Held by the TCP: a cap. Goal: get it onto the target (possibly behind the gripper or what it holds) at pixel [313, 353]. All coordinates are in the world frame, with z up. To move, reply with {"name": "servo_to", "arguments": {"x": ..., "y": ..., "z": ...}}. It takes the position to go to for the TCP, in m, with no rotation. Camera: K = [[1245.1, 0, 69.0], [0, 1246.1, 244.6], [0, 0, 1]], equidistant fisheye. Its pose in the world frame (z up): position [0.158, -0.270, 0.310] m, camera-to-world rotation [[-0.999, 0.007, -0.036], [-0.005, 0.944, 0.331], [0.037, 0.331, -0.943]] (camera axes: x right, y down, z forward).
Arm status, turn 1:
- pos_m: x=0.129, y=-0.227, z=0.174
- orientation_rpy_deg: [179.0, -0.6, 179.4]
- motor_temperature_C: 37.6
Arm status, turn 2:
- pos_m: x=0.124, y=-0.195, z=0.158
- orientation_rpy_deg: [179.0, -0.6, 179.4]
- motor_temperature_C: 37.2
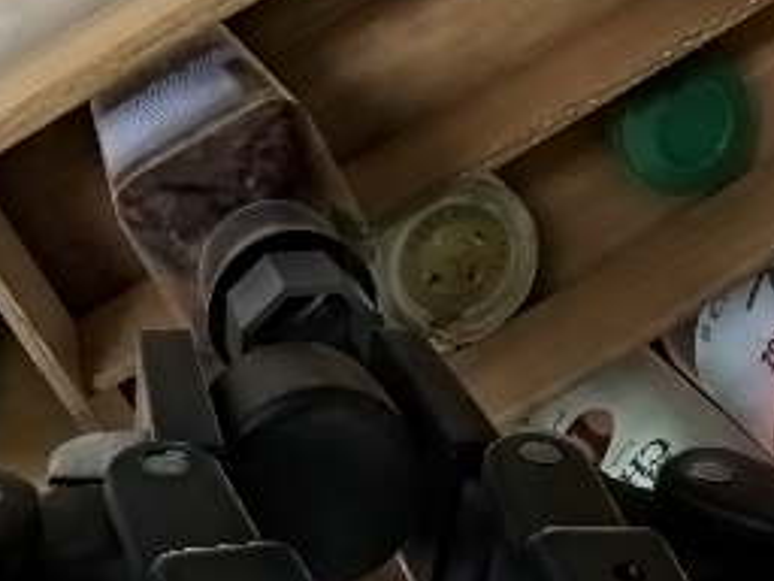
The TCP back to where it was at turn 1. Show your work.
Now at x=0.124, y=-0.195, z=0.158
Move by x=0.005, y=-0.032, z=0.016
x: 0.124 + 0.005 = 0.129
y: -0.195 - 0.032 = -0.227
z: 0.158 + 0.016 = 0.174
Answer: {"name": "servo_to", "arguments": {"x": 0.129, "y": -0.227, "z": 0.174}}
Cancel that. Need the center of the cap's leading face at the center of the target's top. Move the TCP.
{"name": "servo_to", "arguments": {"x": 0.118, "y": -0.199, "z": 0.141}}
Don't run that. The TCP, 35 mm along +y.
{"name": "servo_to", "arguments": {"x": 0.124, "y": -0.160, "z": 0.158}}
